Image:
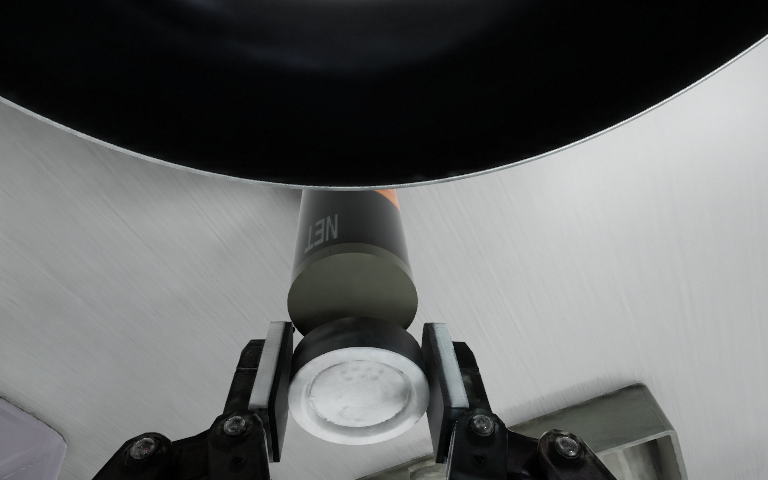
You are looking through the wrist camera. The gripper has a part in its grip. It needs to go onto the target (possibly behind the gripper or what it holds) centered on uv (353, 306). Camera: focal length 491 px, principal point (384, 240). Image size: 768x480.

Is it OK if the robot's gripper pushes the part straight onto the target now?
Not yet. Move the part 1.2 mm to the left and 14.0 mm nearer to the camera. Then guide it straight on.

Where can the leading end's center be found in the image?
(358, 367)

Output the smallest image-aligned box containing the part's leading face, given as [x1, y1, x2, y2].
[291, 316, 423, 410]

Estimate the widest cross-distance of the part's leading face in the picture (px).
133 px

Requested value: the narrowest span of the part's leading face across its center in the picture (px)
93 px

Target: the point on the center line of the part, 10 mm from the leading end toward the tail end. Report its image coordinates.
(358, 393)

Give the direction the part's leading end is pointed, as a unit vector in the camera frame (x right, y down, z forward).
[-0.06, -0.54, 0.84]

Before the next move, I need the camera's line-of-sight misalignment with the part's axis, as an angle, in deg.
47°

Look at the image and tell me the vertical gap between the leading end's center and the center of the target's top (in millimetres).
12.1 mm

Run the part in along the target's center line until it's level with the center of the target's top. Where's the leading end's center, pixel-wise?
(357, 338)
